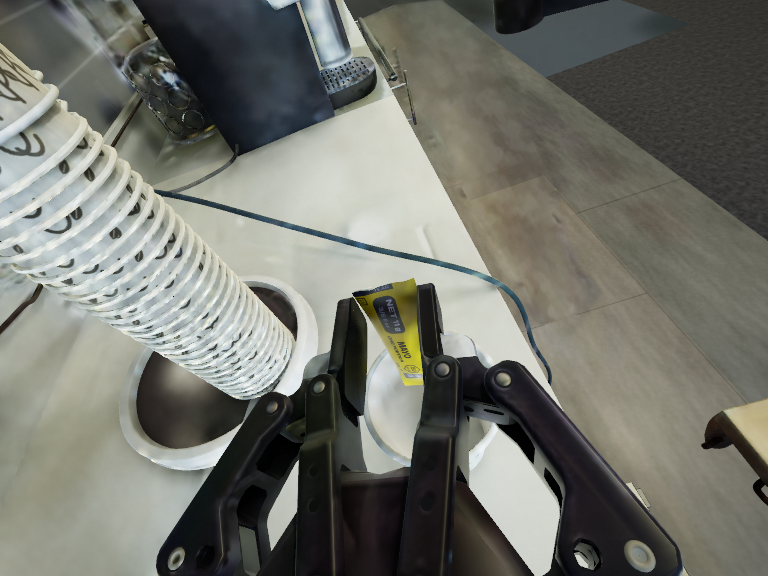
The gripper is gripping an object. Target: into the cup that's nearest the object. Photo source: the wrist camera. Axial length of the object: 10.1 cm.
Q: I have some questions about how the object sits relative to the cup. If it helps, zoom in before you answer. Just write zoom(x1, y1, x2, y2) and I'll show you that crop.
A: zoom(270, 240, 560, 530)
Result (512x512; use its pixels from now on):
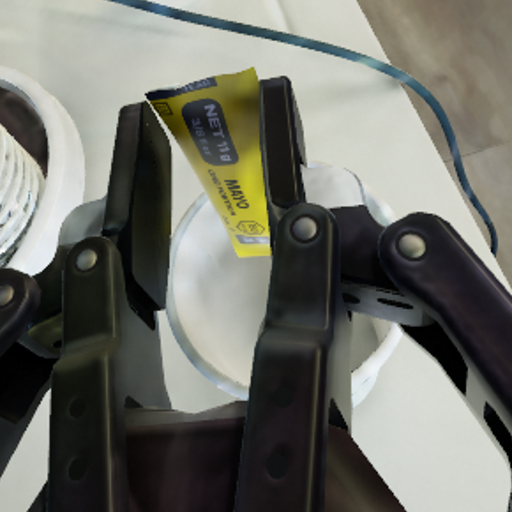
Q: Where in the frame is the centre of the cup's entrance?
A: (281, 266)
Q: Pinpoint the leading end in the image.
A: (278, 254)
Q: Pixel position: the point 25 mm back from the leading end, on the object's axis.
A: (263, 222)
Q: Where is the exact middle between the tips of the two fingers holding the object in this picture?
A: (213, 111)
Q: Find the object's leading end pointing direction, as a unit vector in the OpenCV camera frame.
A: [0.29, 0.63, 0.72]
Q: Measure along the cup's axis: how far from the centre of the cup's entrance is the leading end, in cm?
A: 0.08 cm
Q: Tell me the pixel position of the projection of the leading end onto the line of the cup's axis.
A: (281, 265)
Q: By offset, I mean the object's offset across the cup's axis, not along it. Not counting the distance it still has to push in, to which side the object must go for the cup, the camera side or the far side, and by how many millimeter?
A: To the camera side, 4.2 mm.
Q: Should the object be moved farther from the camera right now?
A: No
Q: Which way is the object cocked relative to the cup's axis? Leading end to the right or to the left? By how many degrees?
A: 1° right
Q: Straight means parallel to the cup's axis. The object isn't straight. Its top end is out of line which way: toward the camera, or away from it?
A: away
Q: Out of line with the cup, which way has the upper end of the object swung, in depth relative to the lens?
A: Away from the lens
